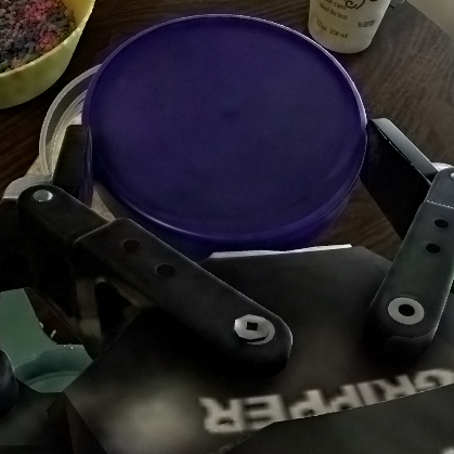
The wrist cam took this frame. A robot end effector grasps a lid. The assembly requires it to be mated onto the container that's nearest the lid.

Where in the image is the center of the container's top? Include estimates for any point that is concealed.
[153, 132]
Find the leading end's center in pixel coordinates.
[225, 136]
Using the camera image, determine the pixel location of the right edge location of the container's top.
[271, 136]
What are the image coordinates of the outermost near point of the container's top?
[143, 238]
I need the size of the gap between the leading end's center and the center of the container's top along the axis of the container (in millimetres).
15.1 mm
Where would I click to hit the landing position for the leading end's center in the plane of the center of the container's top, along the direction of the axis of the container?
[221, 161]
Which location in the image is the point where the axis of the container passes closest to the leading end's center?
[152, 106]
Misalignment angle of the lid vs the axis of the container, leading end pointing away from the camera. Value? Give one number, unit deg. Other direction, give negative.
1
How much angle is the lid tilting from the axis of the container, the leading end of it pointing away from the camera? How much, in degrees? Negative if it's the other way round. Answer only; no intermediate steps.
1
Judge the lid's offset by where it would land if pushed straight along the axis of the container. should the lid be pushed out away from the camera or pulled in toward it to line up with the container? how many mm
pushed out away from the camera, 12.2 mm
